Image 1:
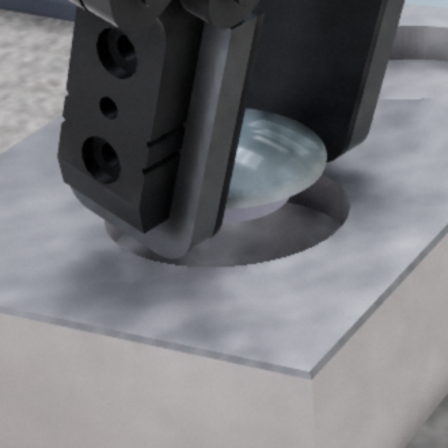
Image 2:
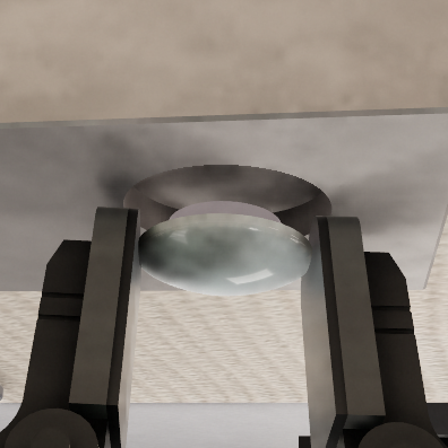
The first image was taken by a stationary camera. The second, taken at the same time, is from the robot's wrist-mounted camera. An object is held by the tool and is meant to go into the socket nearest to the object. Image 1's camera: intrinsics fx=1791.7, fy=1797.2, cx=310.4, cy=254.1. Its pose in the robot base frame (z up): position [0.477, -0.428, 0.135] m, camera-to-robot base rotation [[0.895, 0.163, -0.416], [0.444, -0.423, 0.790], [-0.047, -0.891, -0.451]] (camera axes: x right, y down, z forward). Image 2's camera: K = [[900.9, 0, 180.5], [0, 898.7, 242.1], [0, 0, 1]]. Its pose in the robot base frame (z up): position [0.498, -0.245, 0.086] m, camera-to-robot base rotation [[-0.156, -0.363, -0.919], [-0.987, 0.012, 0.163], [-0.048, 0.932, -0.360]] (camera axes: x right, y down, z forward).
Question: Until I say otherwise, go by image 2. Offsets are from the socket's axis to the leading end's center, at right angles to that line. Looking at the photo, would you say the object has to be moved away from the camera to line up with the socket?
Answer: No

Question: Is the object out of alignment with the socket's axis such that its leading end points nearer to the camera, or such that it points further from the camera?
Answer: further

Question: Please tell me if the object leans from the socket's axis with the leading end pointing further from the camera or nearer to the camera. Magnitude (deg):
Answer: 3° further

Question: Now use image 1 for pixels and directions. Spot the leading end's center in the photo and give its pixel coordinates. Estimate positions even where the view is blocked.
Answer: [222, 191]

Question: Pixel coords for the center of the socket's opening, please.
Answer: [227, 210]

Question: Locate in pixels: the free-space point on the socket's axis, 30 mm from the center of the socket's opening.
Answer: [212, 9]

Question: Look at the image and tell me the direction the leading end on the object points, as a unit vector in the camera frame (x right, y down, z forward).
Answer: [0.00, 0.88, 0.48]

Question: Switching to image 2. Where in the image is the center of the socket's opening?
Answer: [226, 210]

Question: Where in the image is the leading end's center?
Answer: [224, 226]

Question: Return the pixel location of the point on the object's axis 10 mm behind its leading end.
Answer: [223, 281]

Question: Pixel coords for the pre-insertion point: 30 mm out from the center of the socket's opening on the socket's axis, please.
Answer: [221, 385]

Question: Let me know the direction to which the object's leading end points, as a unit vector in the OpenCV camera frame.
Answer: [0.05, -0.91, 0.41]

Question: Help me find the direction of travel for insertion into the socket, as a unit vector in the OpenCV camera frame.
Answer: [0.05, -0.93, 0.36]

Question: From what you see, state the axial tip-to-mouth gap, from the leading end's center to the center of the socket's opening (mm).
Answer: 2.7

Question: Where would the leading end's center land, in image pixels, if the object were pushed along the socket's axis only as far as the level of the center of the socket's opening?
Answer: [225, 212]

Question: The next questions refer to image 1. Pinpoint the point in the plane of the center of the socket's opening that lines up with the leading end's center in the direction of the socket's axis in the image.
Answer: [224, 208]

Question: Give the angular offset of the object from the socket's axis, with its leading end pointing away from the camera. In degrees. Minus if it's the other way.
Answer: 2

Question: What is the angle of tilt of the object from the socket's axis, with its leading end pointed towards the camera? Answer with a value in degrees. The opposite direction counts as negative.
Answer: -2
